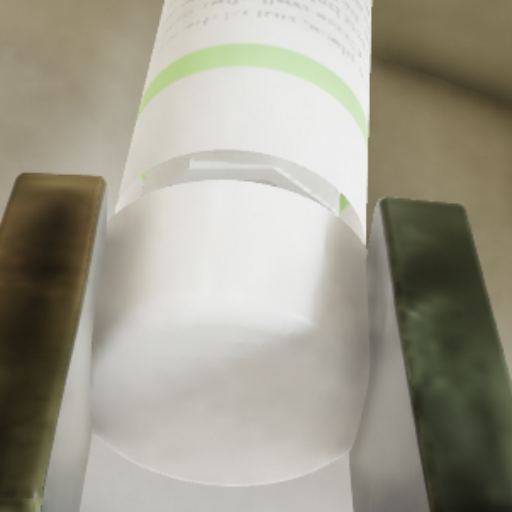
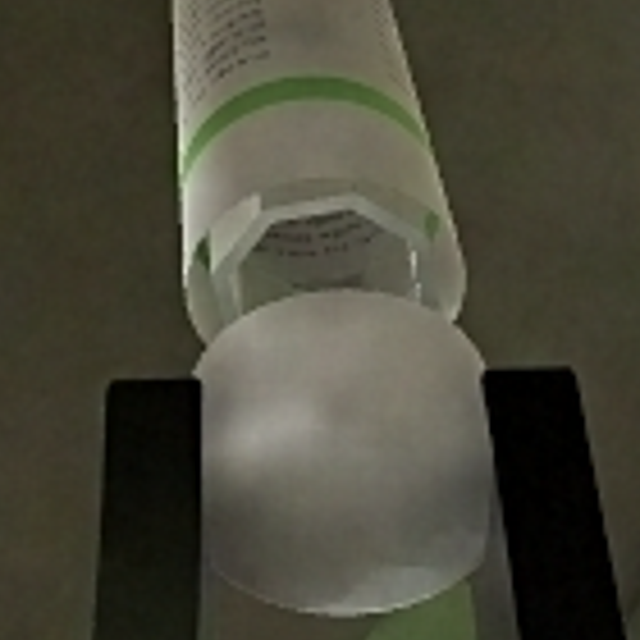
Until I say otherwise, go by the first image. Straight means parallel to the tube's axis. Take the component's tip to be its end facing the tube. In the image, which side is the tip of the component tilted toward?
Left

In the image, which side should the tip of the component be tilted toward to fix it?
Right

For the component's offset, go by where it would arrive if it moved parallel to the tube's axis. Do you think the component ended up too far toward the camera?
Yes

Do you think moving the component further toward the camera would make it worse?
Yes

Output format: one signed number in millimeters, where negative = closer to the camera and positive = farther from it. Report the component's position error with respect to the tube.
-4.4
